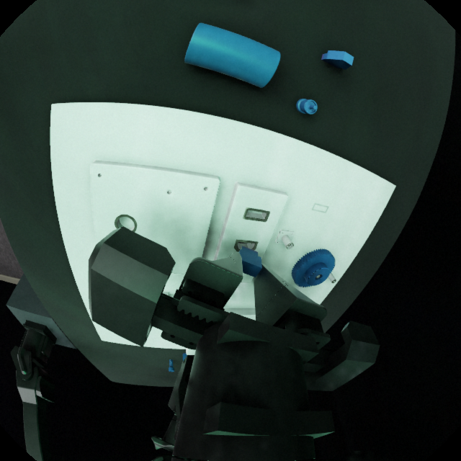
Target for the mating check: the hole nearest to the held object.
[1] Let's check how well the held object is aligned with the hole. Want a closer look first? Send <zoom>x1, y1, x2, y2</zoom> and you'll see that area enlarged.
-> <zoom>210, 210, 310, 310</zoom>
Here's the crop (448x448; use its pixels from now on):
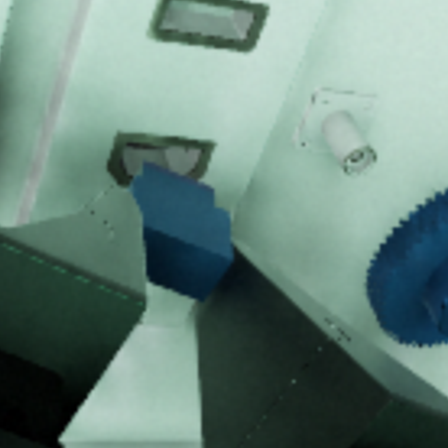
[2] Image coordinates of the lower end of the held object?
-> (171, 188)
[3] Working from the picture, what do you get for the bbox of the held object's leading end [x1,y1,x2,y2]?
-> [134, 161, 214, 210]
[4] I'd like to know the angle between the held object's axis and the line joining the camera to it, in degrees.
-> 32 degrees
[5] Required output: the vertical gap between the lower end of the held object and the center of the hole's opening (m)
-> 0.012 m
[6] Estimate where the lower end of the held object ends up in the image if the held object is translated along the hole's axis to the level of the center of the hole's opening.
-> (159, 152)
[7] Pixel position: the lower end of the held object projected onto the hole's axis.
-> (170, 198)
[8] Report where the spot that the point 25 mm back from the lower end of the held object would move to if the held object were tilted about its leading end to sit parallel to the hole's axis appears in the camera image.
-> (201, 271)
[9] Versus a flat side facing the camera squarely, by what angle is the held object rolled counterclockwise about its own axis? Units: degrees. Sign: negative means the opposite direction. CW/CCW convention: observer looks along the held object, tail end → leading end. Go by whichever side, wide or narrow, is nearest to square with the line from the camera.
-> -24
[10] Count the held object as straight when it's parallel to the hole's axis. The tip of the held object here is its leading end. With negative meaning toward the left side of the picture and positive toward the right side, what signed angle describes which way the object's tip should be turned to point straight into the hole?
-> -11°
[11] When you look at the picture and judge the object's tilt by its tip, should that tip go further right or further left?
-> The tip should go further left.
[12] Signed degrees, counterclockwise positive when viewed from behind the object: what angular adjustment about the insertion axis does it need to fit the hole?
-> +6
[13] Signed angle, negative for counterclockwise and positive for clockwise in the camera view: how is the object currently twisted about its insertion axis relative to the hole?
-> 6°
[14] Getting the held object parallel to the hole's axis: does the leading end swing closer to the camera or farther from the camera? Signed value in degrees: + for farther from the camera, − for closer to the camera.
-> -13
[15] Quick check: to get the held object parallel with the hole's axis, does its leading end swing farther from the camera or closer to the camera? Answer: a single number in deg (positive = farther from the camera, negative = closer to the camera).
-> -13
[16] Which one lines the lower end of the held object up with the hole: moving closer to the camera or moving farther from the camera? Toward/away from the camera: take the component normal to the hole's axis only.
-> Farther
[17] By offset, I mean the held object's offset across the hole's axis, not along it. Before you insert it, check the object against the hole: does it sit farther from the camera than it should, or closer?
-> Closer
